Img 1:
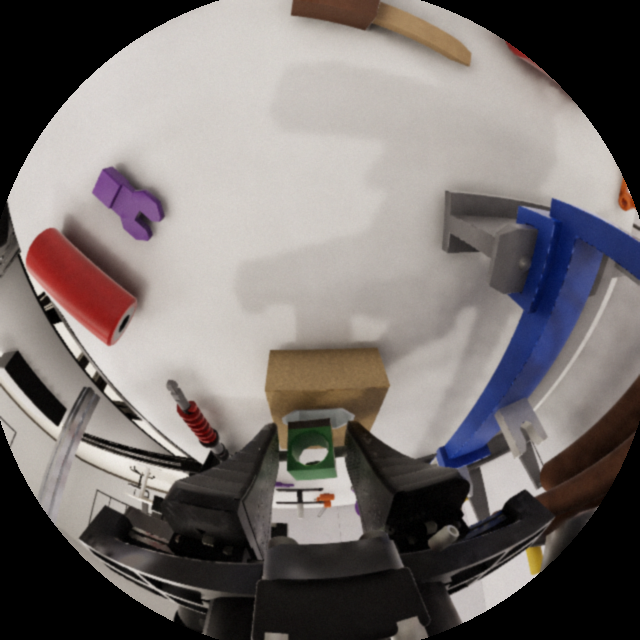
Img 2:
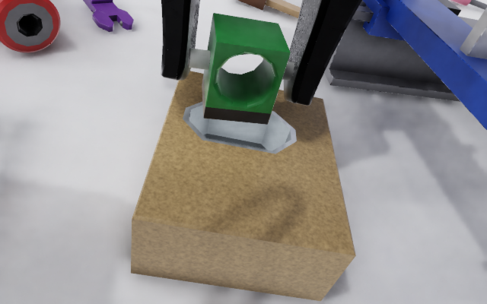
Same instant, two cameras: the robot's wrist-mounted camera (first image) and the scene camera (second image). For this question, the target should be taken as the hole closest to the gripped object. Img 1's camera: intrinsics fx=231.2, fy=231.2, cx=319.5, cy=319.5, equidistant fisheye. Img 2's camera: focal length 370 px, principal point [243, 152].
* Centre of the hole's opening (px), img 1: [318, 420]
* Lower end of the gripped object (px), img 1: [311, 428]
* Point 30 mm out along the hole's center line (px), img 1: [321, 469]
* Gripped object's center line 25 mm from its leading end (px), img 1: [313, 470]
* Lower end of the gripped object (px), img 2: [233, 104]
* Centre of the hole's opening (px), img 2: [241, 124]
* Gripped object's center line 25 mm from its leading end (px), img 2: [248, 38]
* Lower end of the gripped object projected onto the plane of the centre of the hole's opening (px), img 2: [230, 118]
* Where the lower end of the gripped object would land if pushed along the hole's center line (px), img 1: [311, 418]
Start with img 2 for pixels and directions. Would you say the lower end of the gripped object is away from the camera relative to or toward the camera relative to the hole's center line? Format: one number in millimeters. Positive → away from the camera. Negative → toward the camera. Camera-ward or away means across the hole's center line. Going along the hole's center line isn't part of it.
2.0
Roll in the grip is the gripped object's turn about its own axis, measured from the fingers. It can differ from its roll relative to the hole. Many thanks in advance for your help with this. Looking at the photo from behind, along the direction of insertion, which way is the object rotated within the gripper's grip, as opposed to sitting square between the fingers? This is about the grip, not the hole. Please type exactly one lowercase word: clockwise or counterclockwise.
counterclockwise
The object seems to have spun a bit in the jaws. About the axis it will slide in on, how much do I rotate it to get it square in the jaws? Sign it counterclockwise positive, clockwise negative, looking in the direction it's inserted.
-9°
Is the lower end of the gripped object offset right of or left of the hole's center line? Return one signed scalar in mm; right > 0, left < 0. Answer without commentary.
-4.3
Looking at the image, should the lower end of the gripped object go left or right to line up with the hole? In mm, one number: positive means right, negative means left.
4.3
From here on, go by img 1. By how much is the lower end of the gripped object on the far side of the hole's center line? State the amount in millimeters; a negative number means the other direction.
-2.5
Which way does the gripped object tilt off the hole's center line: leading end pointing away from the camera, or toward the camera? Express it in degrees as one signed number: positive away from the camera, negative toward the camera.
1
